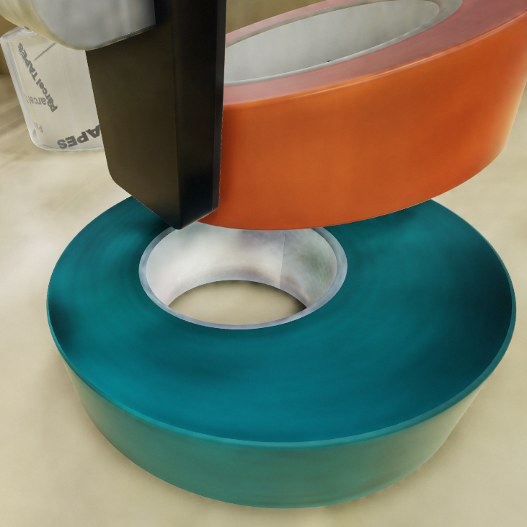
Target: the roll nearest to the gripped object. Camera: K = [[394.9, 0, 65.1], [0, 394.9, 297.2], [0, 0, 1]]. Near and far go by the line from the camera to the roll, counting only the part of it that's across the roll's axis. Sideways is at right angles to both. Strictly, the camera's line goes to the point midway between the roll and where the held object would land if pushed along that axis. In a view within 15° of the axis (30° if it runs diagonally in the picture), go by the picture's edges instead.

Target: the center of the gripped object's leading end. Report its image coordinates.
[300, 152]
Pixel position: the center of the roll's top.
[232, 258]
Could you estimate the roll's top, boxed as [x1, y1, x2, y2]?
[44, 164, 516, 442]
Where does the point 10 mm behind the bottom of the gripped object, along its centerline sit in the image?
[300, 96]
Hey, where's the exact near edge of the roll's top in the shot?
[206, 438]
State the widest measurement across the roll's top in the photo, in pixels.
473
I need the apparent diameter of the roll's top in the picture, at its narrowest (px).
278
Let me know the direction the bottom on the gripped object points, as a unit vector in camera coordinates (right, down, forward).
[0.33, 0.75, 0.57]
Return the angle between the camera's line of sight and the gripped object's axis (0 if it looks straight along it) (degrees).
66
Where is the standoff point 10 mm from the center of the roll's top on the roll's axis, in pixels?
[233, 210]
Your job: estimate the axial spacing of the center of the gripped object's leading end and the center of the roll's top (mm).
10.8
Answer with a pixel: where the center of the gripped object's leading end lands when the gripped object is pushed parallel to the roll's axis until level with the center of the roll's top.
[294, 204]
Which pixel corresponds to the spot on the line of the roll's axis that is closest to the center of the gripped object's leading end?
[233, 206]
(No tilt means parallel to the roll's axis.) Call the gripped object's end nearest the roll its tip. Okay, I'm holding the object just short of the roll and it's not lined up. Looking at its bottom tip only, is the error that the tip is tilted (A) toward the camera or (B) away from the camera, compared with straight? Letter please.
A
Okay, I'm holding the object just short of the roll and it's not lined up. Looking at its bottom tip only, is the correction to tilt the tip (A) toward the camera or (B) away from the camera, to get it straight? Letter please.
B
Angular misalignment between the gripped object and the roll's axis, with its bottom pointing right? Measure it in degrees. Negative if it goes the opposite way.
5
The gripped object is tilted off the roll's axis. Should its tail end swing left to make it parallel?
No
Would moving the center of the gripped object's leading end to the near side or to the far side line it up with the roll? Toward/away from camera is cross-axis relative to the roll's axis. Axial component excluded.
Near side
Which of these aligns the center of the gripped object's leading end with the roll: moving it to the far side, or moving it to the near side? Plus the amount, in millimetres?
17.8 mm to the near side
